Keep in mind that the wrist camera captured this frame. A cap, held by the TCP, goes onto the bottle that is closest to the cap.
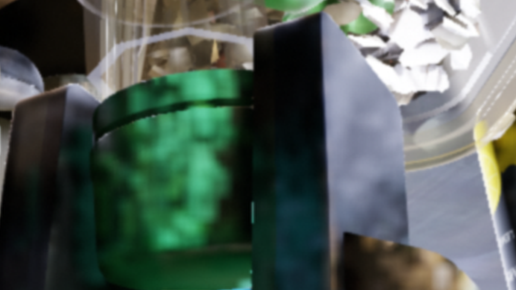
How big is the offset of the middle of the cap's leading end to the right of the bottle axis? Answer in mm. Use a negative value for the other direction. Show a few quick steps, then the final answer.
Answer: Leading end at [206, 111], bottle at [180, 74]
Gap along the axis ≈ 4.0 mm
Pushed straight on, it lands at [202, 79]
Its miss has a component of 22.0 px right
Scale that way ≈ 8.96 px/mm
Offset = 22.0 / 8.96 = 2.5 mm
Answer: 2.5
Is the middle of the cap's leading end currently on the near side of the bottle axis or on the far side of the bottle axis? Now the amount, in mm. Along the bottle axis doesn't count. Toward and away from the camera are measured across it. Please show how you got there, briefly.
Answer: Leading end at [206, 111], bottle at [180, 74]
Gap along the axis ≈ 4.0 mm
Pushed straight on, it lands at [202, 79]
Its miss has a component of 6.9 px to the far side
Scale that way ≈ 4.03 px/mm
Offset = 6.9 / 4.03 = 1.7 mm
Answer: far side, 1.7 mm
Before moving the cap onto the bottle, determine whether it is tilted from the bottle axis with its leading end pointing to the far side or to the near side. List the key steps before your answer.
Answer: If it were straight, the cap would be seen about 65° from end-on
It's seen about 70° from end-on
Its back end leans 70 - 65 = 5° to the far side, so its leading end points to the near side
Answer: near side
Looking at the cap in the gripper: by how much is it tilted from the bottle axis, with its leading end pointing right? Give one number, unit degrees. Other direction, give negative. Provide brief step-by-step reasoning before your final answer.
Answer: Leading end at [206, 111]
10 mm back along its center line: [213, 199]
If it were straight, that would be at [214, 196]
The difference has a component of 1.6 px left
At about 9.38 px/mm, that's 1.6 / 9.38 = 0.2 mm
Its back end leans asin(0.2 / 10) = 1° that way, so its leading end points right
Answer: 1
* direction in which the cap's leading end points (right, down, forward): [-0.08, -0.91, 0.40]
